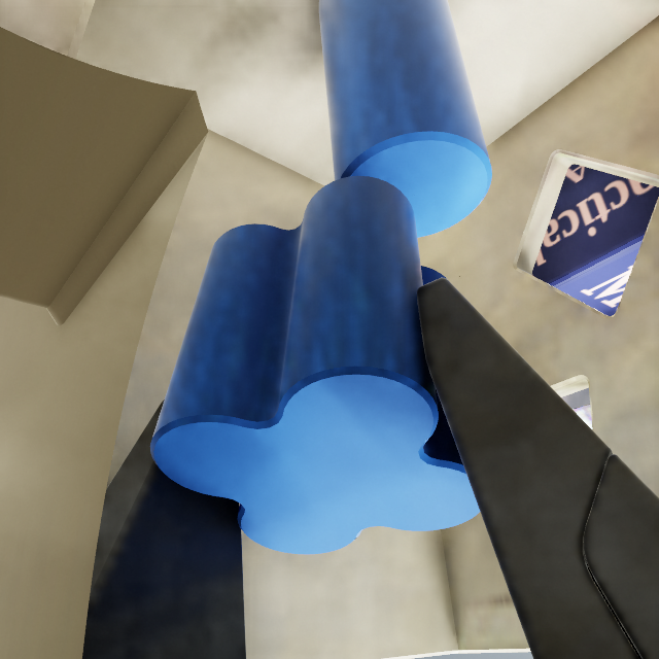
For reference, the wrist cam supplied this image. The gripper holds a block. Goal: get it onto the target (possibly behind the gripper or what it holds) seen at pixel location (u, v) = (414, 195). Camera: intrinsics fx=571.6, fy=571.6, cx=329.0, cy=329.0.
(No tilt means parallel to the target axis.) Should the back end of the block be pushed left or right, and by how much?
Right, 3°
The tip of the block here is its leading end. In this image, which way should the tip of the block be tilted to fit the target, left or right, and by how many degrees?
Left, 3 degrees
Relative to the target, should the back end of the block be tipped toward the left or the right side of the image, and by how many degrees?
Toward the right side, 3 degrees
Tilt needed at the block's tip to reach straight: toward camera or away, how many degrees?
Toward, 19°
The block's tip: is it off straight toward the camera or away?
Away, by 19°.
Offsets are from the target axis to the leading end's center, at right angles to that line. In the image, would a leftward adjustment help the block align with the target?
No
